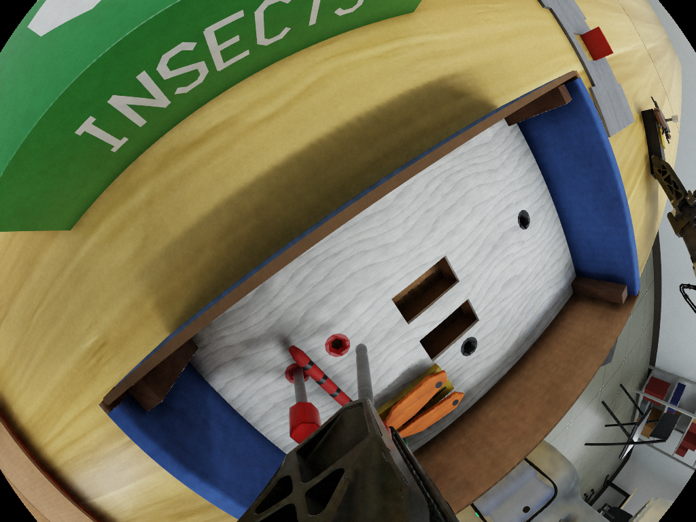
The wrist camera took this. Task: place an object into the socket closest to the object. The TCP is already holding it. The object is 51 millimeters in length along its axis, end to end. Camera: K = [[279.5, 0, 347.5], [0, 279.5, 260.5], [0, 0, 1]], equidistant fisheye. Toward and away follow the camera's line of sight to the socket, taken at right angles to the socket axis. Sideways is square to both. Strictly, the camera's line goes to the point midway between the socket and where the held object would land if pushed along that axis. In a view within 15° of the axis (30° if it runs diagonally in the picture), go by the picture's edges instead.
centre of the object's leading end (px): [360, 345]
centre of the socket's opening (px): [337, 345]
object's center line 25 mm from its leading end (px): [365, 390]
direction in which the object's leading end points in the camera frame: [-0.01, -0.23, 0.97]
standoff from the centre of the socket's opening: 13 mm
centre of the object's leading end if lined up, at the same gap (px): [344, 359]
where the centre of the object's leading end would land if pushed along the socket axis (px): [352, 332]
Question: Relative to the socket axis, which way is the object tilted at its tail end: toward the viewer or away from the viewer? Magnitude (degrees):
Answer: away, 1 degree
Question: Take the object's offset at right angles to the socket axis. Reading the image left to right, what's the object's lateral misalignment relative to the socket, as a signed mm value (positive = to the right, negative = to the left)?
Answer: +7 mm
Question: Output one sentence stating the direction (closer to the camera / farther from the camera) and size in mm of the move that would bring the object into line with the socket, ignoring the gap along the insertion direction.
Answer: Move it 2 mm farther from the camera.
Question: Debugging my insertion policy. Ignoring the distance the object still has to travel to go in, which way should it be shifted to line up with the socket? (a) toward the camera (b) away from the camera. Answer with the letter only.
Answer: b
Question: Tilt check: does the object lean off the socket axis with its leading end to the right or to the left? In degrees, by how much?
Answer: right, 14 degrees
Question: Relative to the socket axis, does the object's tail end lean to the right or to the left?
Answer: left
